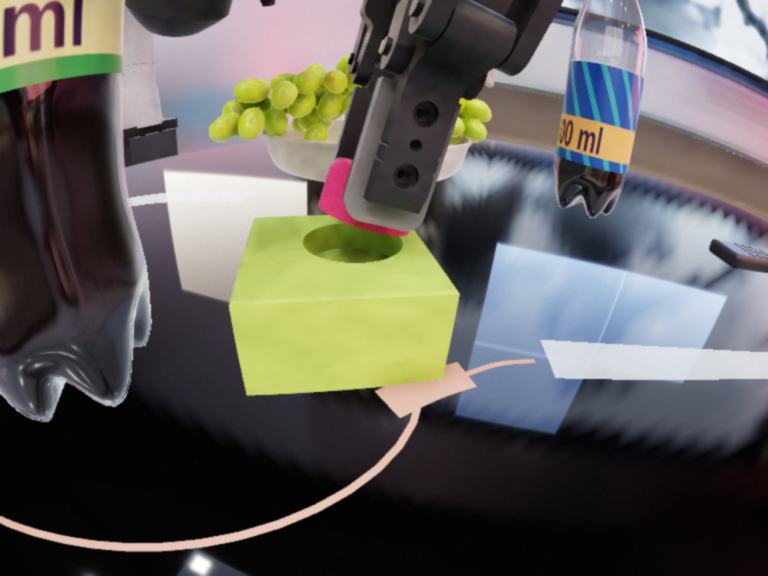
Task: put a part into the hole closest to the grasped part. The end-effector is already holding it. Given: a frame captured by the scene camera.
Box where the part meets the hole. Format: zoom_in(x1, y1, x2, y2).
zoom_in(260, 130, 460, 330)
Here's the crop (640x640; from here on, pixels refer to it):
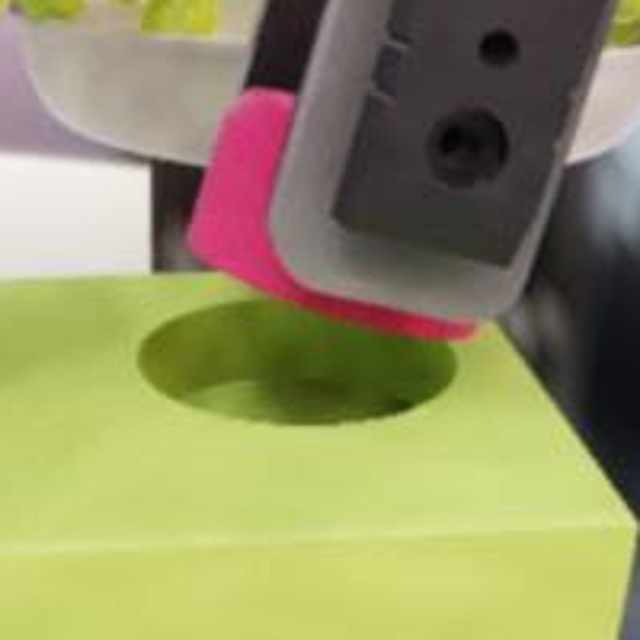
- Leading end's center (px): [332, 281]
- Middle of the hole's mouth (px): [297, 354]
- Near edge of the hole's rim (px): [292, 425]
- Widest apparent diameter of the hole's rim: 321 px
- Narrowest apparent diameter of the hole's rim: 126 px
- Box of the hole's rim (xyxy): [136, 298, 457, 425]
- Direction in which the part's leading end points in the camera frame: [-0.32, 0.88, 0.35]
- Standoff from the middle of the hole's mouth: 6.5 mm
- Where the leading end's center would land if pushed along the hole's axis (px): [329, 340]
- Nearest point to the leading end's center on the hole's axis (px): [299, 293]
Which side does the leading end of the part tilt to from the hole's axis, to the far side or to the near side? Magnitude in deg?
7° to the near side
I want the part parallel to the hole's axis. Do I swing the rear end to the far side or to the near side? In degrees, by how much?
7° to the near side
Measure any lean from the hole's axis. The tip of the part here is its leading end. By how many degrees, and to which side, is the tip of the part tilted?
15° to the left
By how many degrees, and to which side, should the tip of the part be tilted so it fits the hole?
15° to the right
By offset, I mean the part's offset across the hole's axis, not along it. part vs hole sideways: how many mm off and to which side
3.2 mm, right
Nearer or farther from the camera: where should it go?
nearer
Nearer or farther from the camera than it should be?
farther
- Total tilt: 17°
